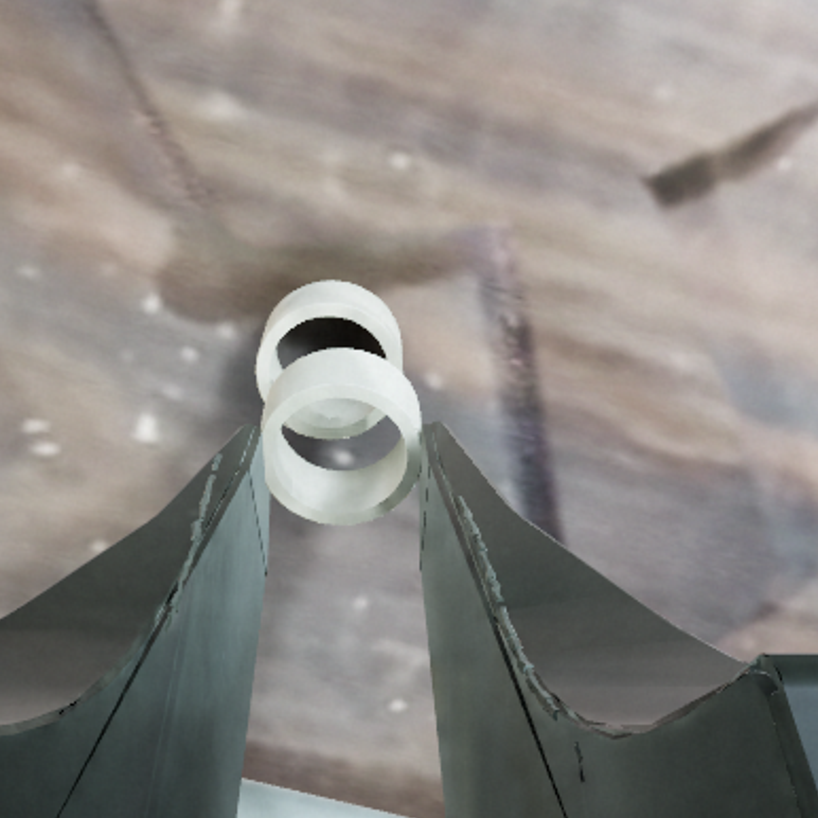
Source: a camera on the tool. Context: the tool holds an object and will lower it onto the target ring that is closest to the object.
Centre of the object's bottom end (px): (341, 417)
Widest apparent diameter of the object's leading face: 157 px
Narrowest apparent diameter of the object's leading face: 135 px
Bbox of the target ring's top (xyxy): [255, 302, 402, 440]
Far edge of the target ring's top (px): (323, 440)
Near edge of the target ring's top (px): (335, 302)
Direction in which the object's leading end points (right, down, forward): [0.01, -0.36, 0.93]
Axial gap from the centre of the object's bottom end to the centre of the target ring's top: 10 mm
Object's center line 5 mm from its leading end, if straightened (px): (340, 433)
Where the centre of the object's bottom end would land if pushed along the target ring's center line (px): (343, 388)
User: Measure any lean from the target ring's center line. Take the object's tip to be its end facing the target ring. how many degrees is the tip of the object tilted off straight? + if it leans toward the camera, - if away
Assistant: +6°
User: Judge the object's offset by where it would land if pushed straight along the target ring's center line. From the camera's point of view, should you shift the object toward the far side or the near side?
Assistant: The near side
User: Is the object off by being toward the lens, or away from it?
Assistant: Away from the lens, 2 mm.
